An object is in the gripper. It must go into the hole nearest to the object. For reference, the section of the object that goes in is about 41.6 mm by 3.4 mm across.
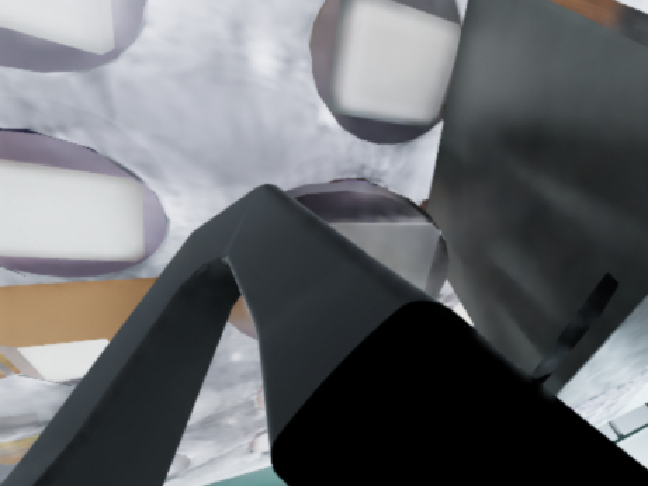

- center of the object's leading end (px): [445, 272]
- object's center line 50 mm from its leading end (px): [149, 308]
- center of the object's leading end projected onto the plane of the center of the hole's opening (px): [531, 256]
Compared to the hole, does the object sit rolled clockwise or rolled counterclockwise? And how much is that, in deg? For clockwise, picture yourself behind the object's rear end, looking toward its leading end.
0°
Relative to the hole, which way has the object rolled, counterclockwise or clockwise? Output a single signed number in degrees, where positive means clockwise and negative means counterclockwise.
0
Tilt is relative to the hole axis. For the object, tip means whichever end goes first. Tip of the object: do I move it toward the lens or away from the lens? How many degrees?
Away from the lens, 3°
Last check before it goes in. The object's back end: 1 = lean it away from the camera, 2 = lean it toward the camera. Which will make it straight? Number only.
2
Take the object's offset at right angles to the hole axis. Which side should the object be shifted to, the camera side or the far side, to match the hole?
The camera side, 3 mm.
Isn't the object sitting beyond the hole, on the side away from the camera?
Yes
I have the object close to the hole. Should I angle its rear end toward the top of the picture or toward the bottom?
Bottom
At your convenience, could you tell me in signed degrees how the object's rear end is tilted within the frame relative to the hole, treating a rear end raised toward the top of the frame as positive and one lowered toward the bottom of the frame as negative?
+4°
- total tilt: 5°
